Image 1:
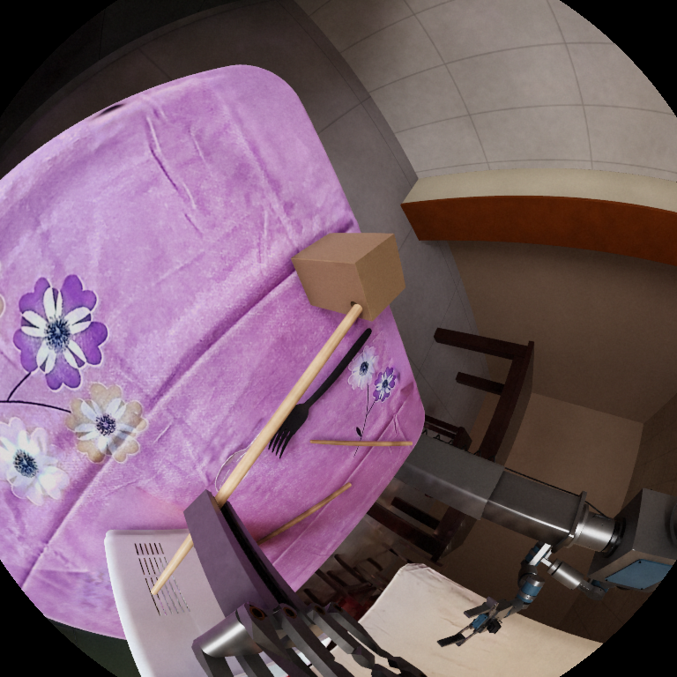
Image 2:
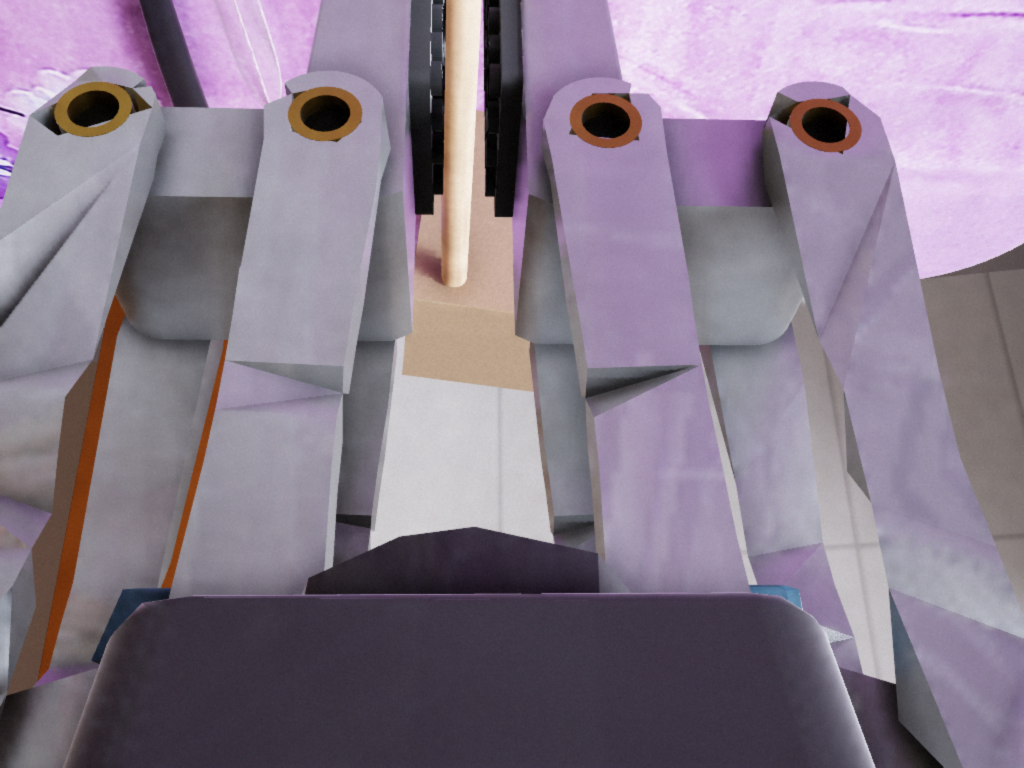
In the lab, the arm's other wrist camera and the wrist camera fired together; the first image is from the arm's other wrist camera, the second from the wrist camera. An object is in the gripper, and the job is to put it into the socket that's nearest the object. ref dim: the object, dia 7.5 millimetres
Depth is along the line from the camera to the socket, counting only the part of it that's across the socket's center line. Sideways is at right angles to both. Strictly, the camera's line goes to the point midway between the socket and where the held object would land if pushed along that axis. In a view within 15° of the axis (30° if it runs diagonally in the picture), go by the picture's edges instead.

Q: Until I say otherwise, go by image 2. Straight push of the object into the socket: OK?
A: Not yet. Swing the object's rear end 3 degrees right and 10 degrees away from the camera, pivoting on its leading end. Move the object 5 mm away from the camera. Then slide it straight in.
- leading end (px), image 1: (358, 307)
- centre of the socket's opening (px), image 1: (354, 305)
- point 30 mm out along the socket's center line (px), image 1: (329, 328)
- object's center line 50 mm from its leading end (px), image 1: (324, 354)
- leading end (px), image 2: (454, 276)
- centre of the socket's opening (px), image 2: (454, 263)
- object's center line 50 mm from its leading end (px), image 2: (456, 200)
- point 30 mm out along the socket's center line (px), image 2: (463, 205)
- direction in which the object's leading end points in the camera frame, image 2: [-0.06, 0.28, 0.96]
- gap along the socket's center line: 1 mm
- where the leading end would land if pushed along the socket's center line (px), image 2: (453, 278)
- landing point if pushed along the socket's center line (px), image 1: (359, 306)
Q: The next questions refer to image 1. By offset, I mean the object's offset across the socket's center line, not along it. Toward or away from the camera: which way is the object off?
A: Toward the camera
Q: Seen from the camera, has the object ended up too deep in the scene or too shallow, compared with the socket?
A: Too shallow
